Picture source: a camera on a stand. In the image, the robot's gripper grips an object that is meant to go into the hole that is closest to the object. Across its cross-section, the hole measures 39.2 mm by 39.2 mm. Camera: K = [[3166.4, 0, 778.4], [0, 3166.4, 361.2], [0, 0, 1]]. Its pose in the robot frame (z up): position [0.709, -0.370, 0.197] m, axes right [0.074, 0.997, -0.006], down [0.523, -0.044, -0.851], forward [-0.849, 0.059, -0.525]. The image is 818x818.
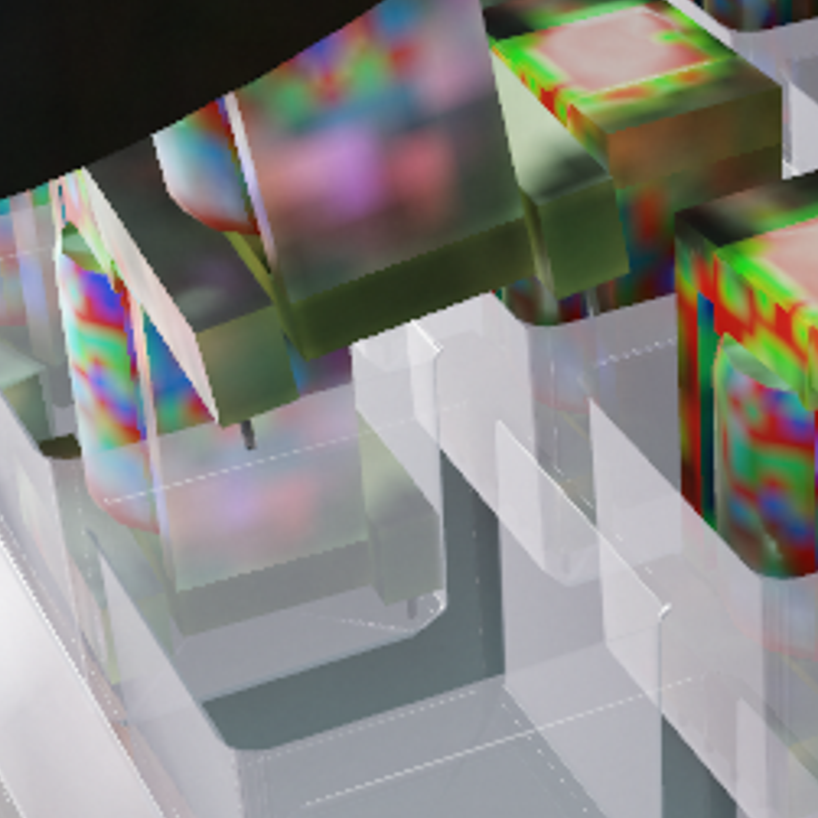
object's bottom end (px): (372, 308)
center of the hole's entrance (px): (371, 560)
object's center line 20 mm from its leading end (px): (321, 103)
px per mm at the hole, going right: 11.6
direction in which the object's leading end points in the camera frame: [0.13, 0.81, 0.57]
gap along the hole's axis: 24.8 mm
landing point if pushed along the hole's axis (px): (393, 551)
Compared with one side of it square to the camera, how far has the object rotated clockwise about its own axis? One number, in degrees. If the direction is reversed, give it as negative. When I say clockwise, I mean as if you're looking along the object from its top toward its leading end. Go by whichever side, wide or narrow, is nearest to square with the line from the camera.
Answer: -13.0
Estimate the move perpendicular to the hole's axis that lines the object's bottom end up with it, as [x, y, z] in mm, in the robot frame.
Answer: [1.3, -1.8, 0.0]
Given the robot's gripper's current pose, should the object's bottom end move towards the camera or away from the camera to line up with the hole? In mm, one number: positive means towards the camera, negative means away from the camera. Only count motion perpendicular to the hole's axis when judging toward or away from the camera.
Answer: +1.1
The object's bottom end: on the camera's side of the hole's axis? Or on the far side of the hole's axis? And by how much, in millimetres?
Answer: far side, 1.1 mm
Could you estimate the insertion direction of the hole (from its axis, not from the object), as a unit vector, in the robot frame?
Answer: [0.00, 0.00, -1.00]
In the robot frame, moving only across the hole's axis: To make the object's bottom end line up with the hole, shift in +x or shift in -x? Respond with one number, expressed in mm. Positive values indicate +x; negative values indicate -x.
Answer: +1.3
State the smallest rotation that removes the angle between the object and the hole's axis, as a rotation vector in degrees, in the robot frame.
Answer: [-7, -3, 0]
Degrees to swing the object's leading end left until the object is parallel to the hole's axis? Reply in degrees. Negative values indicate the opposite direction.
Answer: +7.6
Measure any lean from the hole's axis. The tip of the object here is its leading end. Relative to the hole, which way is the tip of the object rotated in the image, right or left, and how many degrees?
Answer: Right, 7.6 degrees
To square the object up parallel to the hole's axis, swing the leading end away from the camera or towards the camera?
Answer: towards
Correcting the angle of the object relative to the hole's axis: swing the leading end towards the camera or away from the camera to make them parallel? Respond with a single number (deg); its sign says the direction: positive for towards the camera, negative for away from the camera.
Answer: +2.5
